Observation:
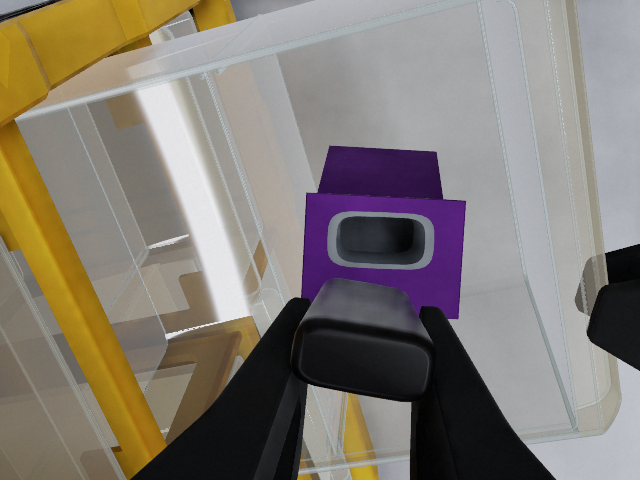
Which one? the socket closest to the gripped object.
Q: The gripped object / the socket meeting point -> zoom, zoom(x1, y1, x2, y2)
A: zoom(210, 140, 470, 400)
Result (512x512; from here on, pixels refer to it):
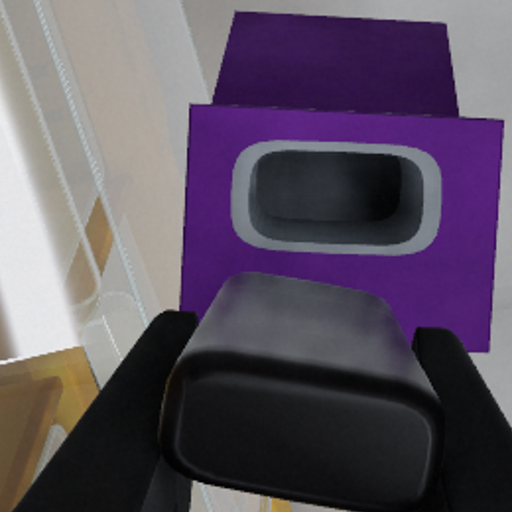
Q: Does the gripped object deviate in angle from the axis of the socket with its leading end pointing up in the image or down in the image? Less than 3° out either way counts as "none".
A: none
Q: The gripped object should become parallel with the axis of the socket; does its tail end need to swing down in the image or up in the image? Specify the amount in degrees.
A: down, 2°
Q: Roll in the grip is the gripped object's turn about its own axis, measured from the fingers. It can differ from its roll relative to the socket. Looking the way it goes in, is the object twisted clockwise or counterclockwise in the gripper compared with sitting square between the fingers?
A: It's twisted clockwise in the gripper.
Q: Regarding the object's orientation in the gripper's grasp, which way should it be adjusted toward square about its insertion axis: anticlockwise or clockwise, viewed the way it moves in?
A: Anticlockwise
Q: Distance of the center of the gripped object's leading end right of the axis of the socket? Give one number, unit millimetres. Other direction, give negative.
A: -3.7
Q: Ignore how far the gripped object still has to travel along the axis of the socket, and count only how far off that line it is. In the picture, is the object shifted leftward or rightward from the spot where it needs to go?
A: It's shifted leftward.
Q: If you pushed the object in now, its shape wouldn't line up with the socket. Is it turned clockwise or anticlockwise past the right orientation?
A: It's turned clockwise past it.
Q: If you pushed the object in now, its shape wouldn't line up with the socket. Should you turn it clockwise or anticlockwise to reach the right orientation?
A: Turn it anticlockwise.
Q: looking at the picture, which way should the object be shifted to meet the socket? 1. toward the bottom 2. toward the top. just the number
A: 2
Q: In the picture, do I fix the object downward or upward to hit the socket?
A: Fix it upward in the picture.
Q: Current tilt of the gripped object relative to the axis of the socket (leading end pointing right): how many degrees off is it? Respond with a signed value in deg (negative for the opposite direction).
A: 1
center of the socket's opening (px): (335, 197)
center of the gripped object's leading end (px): (303, 321)
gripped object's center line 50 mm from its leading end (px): (302, 412)
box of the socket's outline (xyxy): [248, 150, 423, 245]
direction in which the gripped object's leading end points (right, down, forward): [0.06, -0.04, 1.00]
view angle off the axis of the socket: 4°
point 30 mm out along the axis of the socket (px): (345, 219)
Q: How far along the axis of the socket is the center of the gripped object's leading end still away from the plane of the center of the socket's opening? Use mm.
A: Unclear from nearly end-on: roughly 6 to 23 mm. A look from the side would settle it.
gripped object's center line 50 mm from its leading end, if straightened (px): (309, 433)
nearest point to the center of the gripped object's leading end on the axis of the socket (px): (340, 207)
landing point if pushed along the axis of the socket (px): (302, 302)
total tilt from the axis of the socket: 2°
